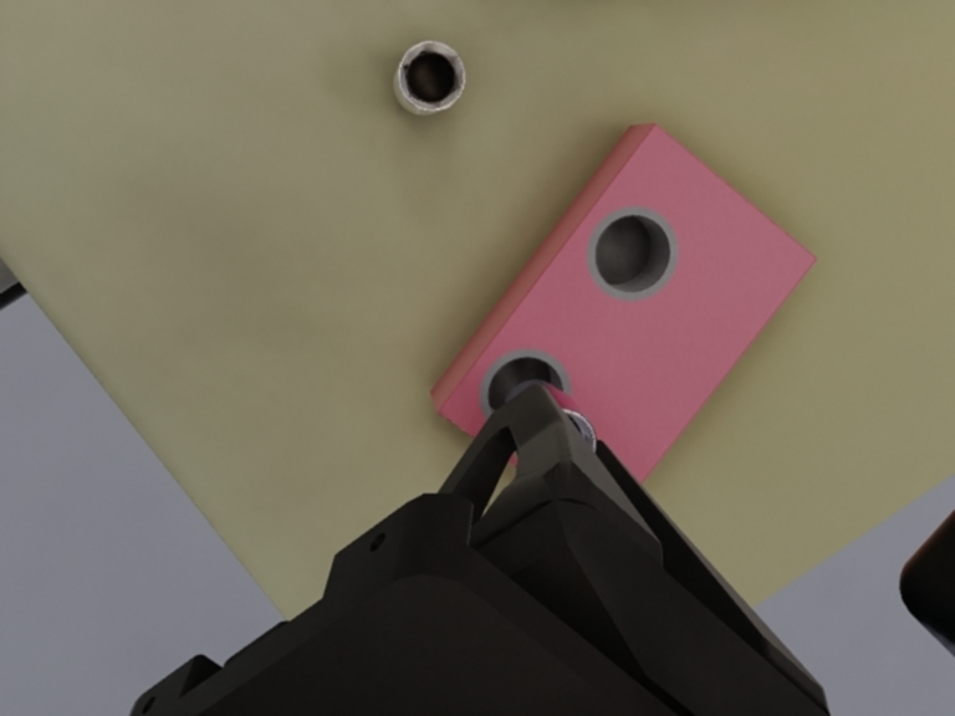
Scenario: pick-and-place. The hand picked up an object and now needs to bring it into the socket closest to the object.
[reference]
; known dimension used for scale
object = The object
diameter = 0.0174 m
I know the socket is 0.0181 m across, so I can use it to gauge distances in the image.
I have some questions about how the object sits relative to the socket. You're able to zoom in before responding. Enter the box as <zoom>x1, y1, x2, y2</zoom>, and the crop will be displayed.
<zoom>450, 310, 600, 460</zoom>
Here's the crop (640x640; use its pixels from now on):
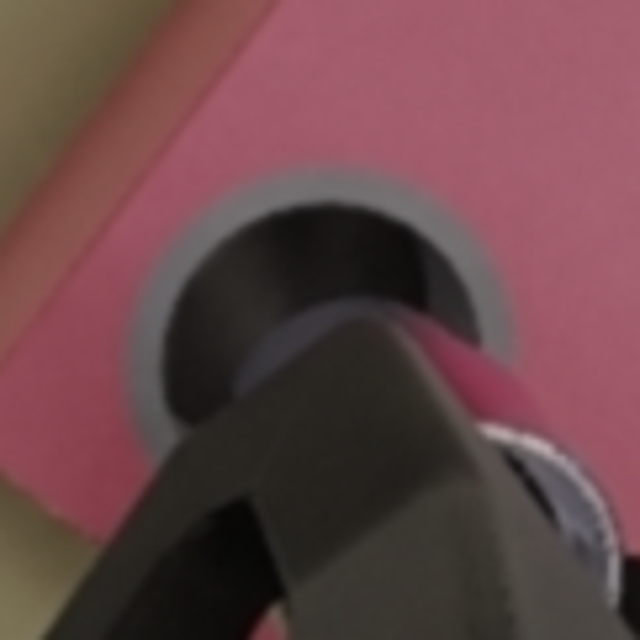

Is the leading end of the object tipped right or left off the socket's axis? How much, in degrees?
1° left

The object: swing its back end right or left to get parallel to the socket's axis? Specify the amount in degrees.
1° left

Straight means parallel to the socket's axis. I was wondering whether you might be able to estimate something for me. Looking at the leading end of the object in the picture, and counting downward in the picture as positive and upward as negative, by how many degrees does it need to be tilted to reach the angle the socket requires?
+5°

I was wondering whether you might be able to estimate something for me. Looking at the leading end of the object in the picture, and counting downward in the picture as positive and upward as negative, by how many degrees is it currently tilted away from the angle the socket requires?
-5°

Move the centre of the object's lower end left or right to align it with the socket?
Left

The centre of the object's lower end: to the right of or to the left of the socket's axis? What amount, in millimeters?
1.2 mm right

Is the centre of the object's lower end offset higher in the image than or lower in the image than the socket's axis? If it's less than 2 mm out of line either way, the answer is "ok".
Lower

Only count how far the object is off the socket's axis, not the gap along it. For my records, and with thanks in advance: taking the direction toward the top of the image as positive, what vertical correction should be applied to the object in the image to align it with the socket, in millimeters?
+2.6 mm

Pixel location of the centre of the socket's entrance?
(322, 362)

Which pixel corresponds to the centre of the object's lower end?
(352, 419)

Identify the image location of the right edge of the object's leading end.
(478, 414)

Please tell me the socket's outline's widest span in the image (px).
326

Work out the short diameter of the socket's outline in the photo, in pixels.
309

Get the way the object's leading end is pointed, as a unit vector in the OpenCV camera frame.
[-0.15, -0.29, 0.95]

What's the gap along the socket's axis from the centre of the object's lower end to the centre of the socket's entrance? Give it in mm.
2.7 mm

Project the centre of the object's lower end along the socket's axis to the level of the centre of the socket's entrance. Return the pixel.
(343, 407)
